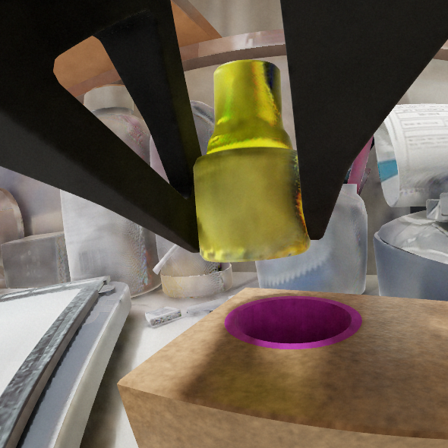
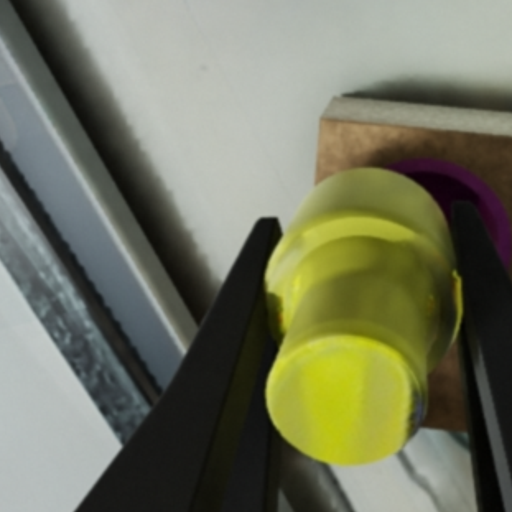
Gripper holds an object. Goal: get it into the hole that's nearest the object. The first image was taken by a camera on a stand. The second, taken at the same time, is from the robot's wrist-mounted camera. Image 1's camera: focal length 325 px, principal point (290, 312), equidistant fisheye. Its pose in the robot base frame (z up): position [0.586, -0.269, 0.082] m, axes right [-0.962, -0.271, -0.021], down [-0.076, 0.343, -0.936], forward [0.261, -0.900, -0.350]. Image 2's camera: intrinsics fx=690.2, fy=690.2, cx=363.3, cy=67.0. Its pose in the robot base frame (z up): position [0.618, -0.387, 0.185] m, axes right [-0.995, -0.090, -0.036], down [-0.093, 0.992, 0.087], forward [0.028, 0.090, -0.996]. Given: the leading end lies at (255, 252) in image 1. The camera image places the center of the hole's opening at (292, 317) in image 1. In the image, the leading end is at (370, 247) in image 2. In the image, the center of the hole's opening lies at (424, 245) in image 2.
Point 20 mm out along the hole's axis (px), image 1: (290, 236)
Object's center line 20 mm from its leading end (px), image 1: (250, 174)
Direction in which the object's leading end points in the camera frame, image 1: [0.04, 0.94, 0.34]
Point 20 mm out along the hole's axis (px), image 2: (430, 286)
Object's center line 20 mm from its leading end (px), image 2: (363, 294)
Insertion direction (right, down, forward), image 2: [0.04, -0.09, 1.00]
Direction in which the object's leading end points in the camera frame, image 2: [0.06, -0.08, 0.99]
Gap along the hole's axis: 15 mm
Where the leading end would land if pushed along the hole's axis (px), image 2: (372, 220)
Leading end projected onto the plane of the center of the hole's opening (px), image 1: (258, 308)
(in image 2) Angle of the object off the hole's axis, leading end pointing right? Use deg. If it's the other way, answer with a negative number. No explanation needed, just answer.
1
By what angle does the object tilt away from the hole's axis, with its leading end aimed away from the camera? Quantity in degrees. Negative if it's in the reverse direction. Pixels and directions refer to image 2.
1
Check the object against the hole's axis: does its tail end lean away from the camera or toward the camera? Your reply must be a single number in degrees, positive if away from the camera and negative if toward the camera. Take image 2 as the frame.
-1
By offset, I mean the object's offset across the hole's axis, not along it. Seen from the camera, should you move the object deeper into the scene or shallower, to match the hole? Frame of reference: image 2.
Deeper
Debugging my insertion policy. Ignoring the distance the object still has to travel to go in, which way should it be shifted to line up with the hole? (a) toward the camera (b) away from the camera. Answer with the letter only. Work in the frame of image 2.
b
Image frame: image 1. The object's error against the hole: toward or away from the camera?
Away
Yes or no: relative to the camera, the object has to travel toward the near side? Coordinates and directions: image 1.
Yes
